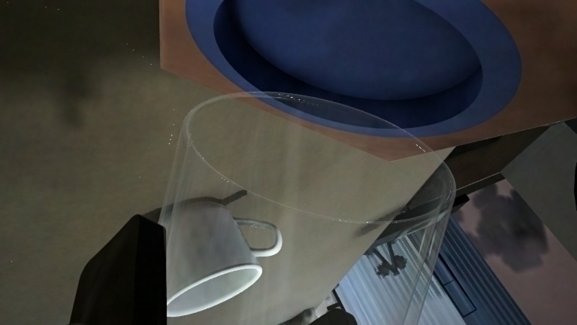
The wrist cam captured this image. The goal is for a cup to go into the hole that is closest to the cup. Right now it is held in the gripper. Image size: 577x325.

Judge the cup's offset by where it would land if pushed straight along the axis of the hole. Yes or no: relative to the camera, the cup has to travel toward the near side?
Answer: Yes

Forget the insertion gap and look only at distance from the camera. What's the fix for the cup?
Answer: Move it toward the camera.

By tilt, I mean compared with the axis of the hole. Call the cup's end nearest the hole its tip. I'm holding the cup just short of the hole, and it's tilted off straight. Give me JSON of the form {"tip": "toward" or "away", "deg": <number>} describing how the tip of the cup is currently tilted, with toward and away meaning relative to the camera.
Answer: {"tip": "away", "deg": 10.5}
